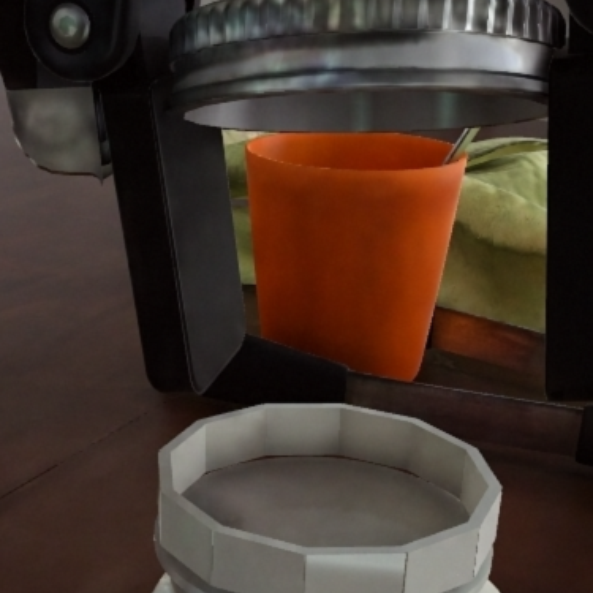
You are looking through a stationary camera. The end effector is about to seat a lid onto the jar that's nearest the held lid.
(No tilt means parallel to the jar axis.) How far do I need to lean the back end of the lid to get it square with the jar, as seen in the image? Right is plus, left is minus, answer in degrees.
3°

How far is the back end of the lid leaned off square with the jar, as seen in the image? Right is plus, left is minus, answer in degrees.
-3°

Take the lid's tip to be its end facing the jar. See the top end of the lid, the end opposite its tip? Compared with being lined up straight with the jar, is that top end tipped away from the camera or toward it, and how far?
Away from the camera, 15 degrees.

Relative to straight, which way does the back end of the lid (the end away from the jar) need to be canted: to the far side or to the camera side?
Camera side

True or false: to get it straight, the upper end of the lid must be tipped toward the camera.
True

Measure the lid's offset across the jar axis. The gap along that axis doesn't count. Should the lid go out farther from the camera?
No

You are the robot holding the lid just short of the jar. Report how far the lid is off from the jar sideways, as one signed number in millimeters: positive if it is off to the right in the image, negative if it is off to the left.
+1.4 mm
